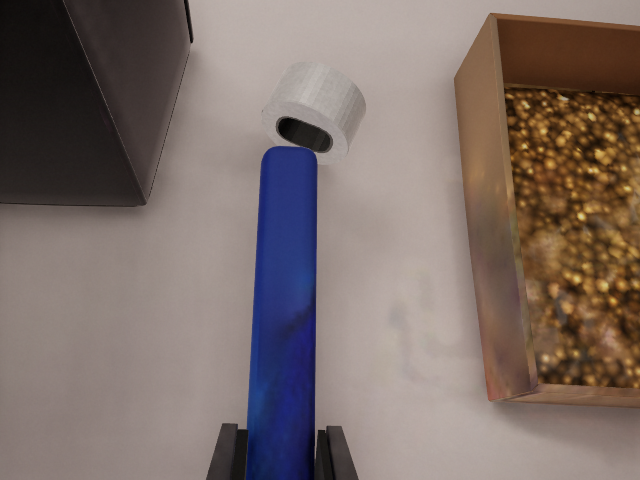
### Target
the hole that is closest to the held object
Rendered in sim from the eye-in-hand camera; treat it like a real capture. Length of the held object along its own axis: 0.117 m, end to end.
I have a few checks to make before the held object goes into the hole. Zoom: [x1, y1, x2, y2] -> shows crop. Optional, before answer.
[100, 80, 390, 370]
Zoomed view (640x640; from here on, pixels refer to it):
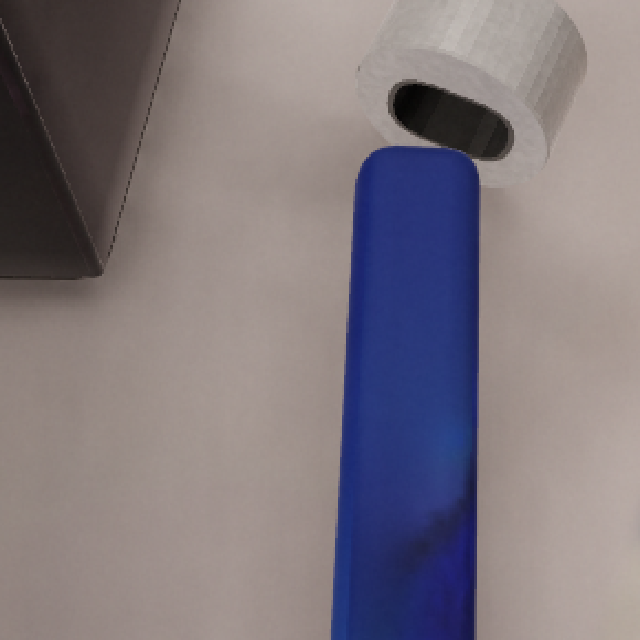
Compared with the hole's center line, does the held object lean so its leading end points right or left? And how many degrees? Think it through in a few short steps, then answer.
Leading end at (418, 154)
50 mm back along its center line: (408, 469)
If it were straight, that would be at (275, 438)
The difference has a component of 132.5 px right
At about 7.27 px/mm, that's 132.5 / 7.27 = 18.2 mm
Its rear end leans asin(18.2 / 50) = 21° that way, so its leading end points left
Answer: 21° left
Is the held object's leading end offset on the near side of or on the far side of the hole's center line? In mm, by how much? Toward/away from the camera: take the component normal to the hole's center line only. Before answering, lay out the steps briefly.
Leading end at (418, 154), hole at (450, 121)
Gap along the axis ≈ 9.4 mm
Pushed straight in, it lands at (441, 108)
Its miss has a component of 8.1 px to the near side
Scale that way ≈ 3.45 px/mm
Offset = 8.1 / 3.45 = 2.3 mm
Answer: 2.3 mm to the near side
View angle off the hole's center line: 58°
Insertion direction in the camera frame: [0.37, -0.84, 0.39]
